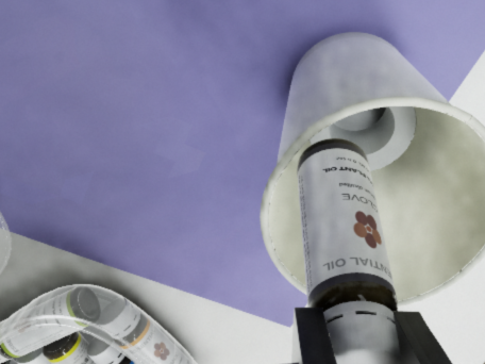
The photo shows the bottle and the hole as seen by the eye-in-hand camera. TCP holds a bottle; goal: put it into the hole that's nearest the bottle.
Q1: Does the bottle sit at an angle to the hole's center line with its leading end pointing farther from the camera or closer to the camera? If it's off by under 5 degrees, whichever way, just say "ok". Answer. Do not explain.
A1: Closer

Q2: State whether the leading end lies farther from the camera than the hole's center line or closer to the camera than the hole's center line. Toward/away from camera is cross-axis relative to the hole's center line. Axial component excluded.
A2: Closer

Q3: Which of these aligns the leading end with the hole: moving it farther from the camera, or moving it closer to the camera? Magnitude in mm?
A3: Farther, 19.7 mm

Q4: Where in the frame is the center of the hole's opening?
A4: (361, 126)

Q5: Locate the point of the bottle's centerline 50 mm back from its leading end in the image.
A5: (349, 282)

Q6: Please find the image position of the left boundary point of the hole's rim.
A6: (329, 133)

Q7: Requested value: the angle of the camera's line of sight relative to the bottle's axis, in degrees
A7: 42 degrees

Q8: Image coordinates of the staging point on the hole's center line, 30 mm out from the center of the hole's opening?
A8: (370, 163)

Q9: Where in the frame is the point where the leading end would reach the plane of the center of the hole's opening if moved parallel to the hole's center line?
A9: (321, 92)
